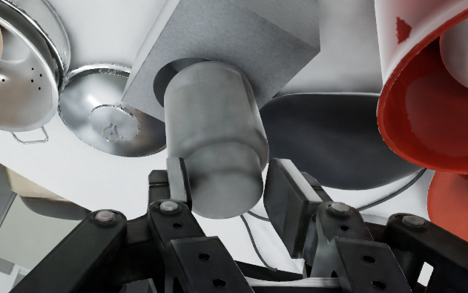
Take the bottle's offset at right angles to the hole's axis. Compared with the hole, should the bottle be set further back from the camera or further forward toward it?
Further back

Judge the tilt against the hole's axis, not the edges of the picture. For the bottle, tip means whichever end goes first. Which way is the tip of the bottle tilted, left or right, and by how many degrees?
Left, 11 degrees

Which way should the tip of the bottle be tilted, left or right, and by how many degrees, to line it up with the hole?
Right, 11 degrees

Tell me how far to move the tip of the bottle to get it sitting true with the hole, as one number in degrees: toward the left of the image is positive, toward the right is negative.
-11°

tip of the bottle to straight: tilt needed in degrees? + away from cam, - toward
-12°

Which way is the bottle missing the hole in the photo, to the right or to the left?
It's missing it to the right.

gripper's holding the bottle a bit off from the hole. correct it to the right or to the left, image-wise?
to the left
